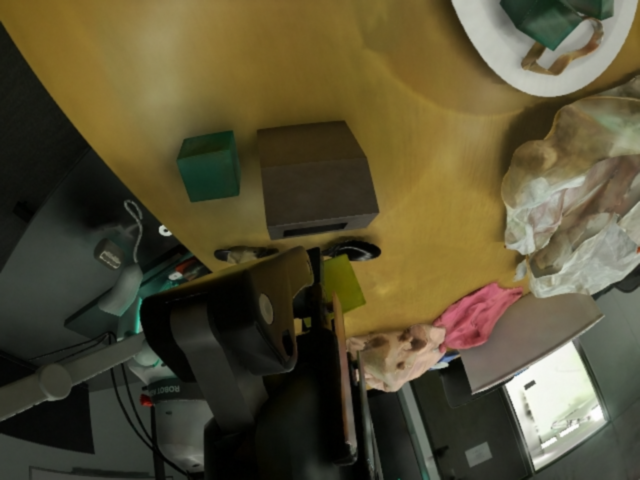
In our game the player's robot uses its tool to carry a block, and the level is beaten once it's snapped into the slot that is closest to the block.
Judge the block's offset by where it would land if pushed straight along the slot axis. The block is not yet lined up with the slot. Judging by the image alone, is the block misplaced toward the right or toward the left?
Toward the left
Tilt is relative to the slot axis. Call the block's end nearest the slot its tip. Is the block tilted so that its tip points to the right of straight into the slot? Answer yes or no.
no
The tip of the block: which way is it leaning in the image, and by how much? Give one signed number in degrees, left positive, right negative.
12°
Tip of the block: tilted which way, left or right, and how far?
12° to the left
